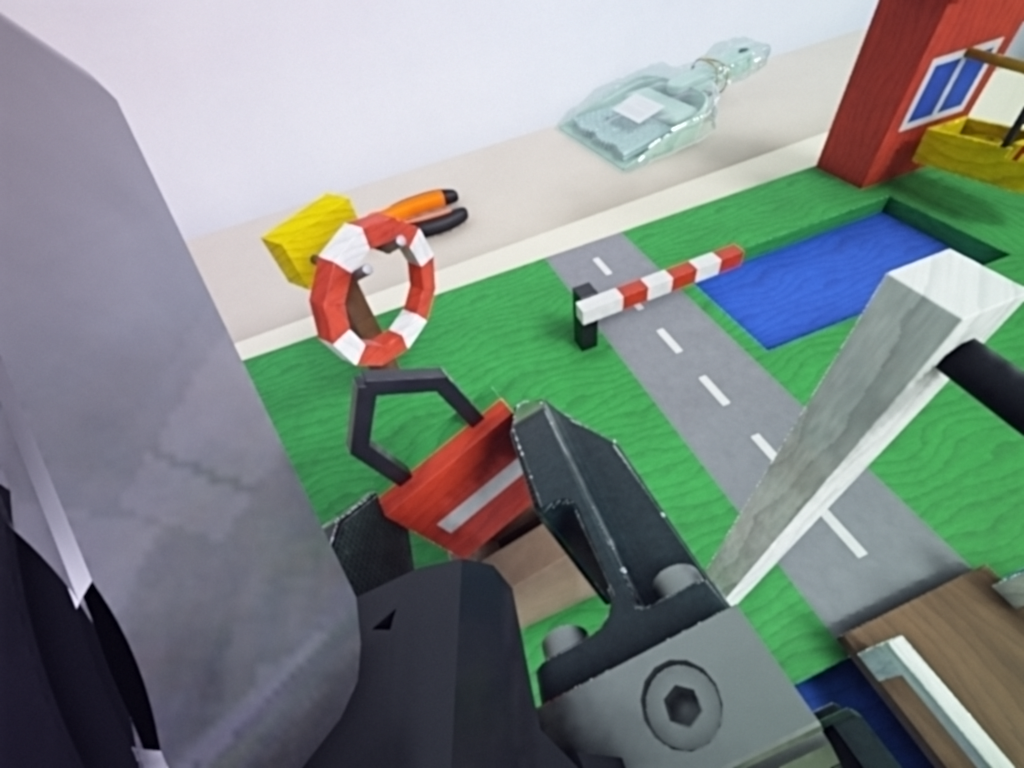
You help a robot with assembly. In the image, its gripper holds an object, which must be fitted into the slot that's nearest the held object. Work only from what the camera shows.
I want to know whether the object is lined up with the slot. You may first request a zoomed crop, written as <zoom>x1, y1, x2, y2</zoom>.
<zoom>230, 240, 660, 670</zoom>
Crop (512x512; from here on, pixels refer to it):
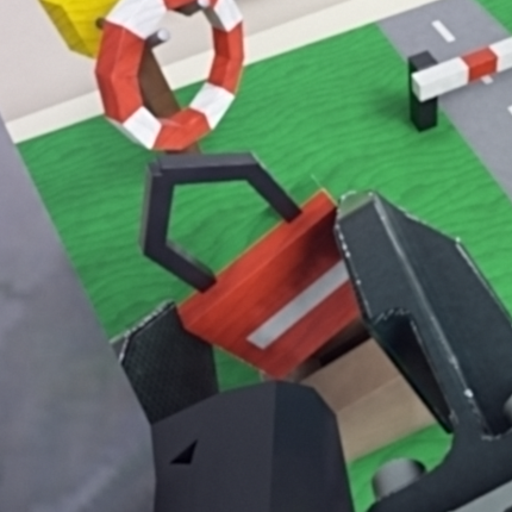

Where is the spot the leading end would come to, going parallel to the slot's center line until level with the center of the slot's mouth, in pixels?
(348, 326)

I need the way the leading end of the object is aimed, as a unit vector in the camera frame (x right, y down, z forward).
[0.40, 0.55, 0.73]

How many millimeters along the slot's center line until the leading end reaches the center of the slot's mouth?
13 mm

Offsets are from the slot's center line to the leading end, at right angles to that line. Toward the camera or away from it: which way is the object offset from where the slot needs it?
Toward

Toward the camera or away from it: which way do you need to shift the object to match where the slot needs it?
Away

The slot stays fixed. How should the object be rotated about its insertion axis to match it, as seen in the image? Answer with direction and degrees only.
clockwise 11 degrees

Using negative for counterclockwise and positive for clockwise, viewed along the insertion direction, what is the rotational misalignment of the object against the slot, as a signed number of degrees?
-11°

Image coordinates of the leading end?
(327, 313)

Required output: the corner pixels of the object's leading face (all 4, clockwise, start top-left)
(259, 343), (372, 251), (397, 282), (278, 381)

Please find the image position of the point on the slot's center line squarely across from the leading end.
(324, 313)

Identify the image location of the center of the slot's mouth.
(346, 326)

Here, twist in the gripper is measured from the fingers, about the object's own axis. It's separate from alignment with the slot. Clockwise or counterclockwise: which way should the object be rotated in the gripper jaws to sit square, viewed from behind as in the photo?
Clockwise

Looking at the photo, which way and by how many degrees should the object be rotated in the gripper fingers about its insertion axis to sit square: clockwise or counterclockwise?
clockwise, 12°
